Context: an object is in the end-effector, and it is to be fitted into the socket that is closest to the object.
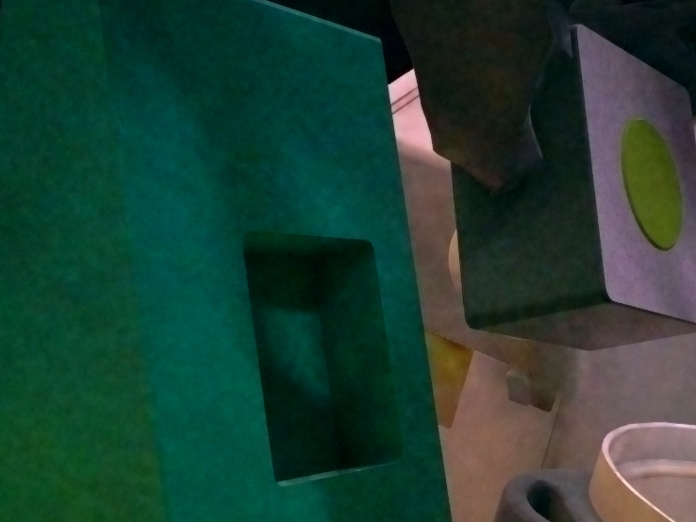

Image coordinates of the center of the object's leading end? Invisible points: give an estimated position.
(518, 217)
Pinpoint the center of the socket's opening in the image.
(328, 353)
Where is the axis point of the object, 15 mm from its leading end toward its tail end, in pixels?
(611, 194)
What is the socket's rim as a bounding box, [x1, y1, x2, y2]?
[240, 230, 404, 487]
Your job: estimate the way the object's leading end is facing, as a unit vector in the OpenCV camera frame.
[-0.81, 0.18, 0.56]
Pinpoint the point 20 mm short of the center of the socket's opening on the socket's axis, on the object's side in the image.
(438, 334)
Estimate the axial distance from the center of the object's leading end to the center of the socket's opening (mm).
35.0 mm
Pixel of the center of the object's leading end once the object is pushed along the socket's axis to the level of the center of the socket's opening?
(320, 261)
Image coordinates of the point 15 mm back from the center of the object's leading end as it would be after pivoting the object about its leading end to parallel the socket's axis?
(615, 196)
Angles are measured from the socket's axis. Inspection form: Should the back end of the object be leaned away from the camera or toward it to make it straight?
The back end should be leaned 4° away from the camera.
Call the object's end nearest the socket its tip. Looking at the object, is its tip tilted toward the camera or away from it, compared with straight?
away
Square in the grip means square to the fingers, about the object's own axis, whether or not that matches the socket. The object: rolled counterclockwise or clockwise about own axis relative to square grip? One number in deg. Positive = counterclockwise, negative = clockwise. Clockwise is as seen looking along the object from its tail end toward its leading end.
-9
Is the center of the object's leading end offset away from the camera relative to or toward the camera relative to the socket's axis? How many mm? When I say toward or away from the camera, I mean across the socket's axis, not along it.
Away, 3.2 mm
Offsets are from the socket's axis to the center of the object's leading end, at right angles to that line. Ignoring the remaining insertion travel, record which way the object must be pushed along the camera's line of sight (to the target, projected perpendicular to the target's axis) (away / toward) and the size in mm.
Toward, 3.2 mm
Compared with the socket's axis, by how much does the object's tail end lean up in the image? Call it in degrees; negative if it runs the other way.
1
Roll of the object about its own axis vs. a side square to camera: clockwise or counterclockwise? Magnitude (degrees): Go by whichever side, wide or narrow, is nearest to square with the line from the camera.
Clockwise, 17°
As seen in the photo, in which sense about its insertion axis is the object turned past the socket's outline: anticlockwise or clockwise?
clockwise
